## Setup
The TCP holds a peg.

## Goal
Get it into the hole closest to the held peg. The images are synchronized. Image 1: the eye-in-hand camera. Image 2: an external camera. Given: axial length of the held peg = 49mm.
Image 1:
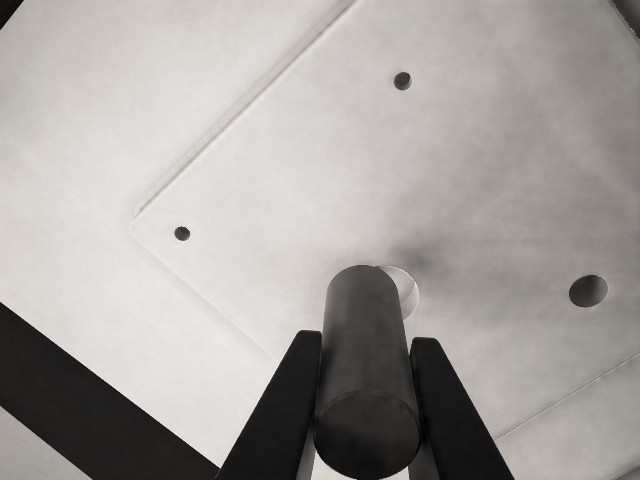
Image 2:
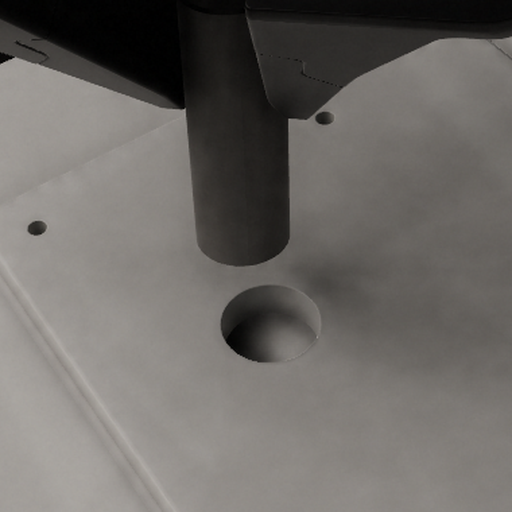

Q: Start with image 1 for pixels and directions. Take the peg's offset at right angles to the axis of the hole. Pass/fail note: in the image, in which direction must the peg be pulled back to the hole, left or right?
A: Right

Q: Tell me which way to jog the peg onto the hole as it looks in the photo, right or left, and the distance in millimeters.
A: Right, 5 millimeters

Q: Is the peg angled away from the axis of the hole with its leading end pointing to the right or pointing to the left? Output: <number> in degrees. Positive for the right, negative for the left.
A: 0.0

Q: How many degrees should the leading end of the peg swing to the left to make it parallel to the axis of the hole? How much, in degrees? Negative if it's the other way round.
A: 0.0

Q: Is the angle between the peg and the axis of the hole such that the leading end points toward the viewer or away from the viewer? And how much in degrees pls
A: Away, 6.9°

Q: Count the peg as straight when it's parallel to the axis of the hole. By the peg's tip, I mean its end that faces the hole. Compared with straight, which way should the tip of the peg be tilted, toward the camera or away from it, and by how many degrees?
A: Toward the camera, 6.9°

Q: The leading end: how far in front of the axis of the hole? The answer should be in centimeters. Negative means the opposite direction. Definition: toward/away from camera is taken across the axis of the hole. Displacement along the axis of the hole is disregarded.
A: 0.8

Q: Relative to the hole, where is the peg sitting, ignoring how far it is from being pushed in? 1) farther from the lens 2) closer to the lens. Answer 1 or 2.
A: 2

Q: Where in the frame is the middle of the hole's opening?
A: (383, 296)

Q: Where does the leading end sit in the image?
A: (362, 297)

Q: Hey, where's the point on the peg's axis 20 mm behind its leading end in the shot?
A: (363, 341)

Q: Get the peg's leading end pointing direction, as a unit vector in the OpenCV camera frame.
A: [0.05, -0.33, 0.94]

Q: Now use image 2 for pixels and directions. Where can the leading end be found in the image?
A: (243, 236)

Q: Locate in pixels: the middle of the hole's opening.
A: (270, 322)

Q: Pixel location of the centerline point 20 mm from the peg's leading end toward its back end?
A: (238, 143)

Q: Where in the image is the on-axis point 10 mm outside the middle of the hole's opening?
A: (268, 286)

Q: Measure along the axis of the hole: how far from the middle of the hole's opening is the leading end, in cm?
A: 1.3 cm

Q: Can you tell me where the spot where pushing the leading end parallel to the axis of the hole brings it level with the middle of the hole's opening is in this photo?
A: (246, 285)

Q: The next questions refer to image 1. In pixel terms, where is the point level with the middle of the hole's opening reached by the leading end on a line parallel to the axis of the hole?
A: (360, 269)

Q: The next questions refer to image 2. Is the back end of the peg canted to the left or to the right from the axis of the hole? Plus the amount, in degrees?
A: Right, 0.9°

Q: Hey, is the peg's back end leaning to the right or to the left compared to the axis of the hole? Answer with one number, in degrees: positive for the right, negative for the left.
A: 0.9
